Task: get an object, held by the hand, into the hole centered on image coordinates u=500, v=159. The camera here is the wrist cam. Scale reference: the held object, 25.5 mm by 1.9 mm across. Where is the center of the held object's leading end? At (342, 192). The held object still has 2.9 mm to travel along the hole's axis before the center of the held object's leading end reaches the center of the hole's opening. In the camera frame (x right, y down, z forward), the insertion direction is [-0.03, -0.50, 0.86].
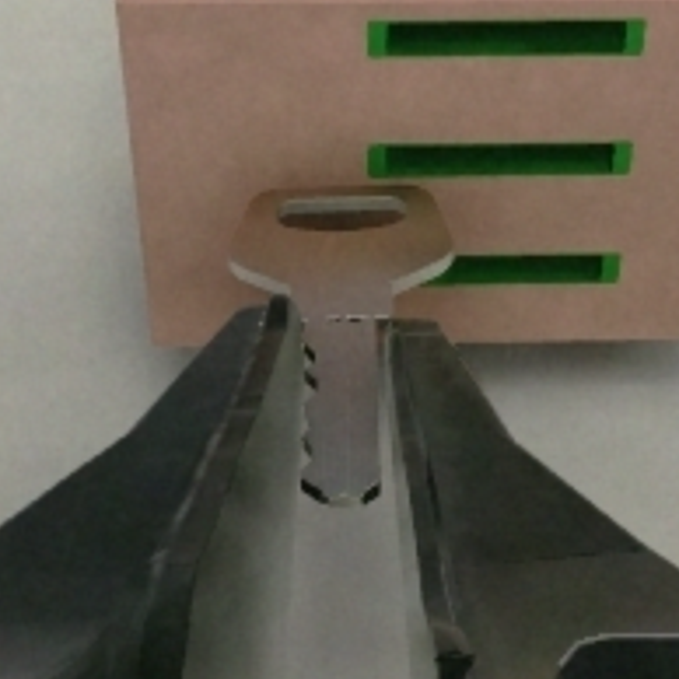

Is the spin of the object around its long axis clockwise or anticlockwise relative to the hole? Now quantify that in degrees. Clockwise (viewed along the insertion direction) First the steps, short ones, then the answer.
Across its leading end, its midline runs from (256, 194) to (427, 189)
Matched to the hole, that would run from (255, 193) to (427, 191)
So it's rolled about 1° anticlockwise
So: 1° anticlockwise
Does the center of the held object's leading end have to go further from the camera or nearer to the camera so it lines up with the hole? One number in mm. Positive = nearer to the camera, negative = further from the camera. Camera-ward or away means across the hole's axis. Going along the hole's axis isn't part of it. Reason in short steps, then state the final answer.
Leading end at (342, 192), hole at (500, 159)
Gap along the axis ≈ 2.9 mm
Pushed straight in, it lands at (342, 178)
Its miss has a component of 5.8 px further from the camera
Scale that way ≈ 6.83 px/mm
Offset = 5.8 / 6.83 = 0.8 mm
So: +0.8
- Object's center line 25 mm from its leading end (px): (340, 322)
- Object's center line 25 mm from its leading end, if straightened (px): (341, 327)
